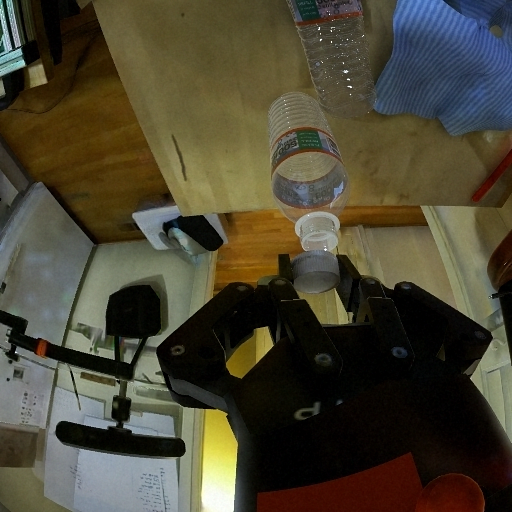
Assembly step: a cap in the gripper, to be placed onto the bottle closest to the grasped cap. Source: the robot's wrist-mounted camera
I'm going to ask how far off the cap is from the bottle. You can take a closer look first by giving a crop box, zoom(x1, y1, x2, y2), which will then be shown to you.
zoom(280, 200, 380, 300)
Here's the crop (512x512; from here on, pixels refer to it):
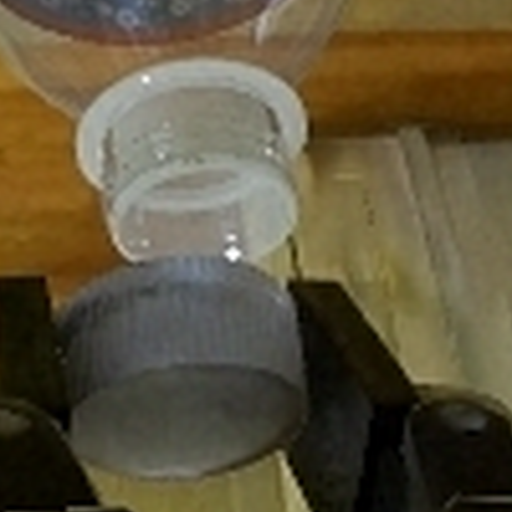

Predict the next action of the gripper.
Shift the cap 6 mm right and 2 mm away from the camera. Then guide it straight on.

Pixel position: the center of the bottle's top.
(204, 223)

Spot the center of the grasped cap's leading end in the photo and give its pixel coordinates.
(173, 324)

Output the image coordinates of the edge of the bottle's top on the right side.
(299, 211)

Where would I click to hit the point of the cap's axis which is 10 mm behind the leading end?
(181, 394)

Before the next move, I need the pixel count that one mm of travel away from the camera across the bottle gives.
4.4

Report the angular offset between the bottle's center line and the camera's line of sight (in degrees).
55°

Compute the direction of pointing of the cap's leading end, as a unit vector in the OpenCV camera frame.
[0.02, -0.82, 0.56]

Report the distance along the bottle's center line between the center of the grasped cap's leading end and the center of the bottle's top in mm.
16 mm

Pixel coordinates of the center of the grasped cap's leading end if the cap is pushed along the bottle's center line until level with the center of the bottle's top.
(161, 218)

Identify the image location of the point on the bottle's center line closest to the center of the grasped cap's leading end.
(219, 328)

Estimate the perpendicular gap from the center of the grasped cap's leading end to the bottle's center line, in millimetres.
6 mm
